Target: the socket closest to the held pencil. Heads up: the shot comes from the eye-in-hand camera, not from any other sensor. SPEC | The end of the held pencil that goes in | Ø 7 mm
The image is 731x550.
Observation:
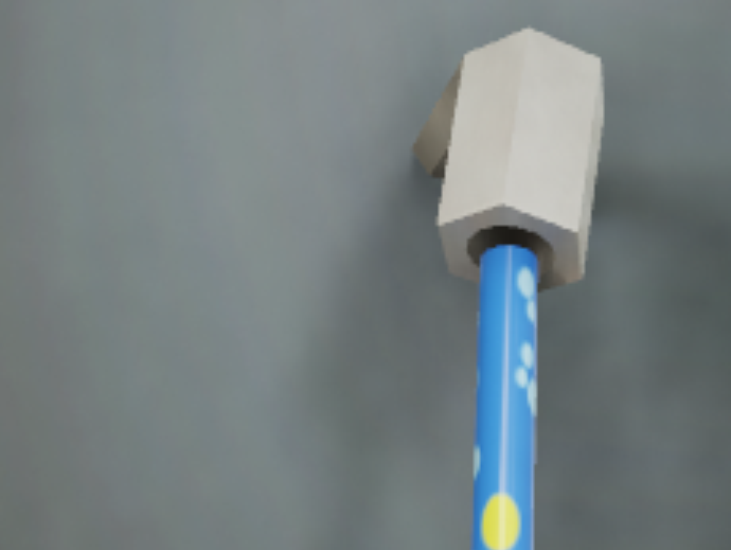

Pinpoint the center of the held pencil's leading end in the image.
[508, 260]
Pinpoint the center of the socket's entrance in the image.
[510, 253]
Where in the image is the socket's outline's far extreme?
[507, 278]
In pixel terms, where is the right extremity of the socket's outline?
[555, 260]
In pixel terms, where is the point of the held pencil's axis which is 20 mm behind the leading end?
[505, 410]
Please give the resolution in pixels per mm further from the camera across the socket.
4.8
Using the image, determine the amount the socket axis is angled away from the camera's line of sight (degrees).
56.0
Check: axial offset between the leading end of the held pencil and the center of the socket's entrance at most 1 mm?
yes
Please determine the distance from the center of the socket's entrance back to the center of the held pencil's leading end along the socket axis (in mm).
0.5
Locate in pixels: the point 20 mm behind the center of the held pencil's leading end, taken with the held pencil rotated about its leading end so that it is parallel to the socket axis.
[487, 407]
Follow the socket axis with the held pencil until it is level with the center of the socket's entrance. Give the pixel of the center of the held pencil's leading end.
[509, 256]
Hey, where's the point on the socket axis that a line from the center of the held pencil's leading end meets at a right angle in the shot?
[510, 257]
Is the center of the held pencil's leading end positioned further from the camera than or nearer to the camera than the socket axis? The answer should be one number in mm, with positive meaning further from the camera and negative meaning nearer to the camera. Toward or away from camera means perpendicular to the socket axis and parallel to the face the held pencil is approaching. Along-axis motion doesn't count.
0.7
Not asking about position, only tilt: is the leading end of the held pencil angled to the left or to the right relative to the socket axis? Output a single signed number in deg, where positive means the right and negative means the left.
-6.1
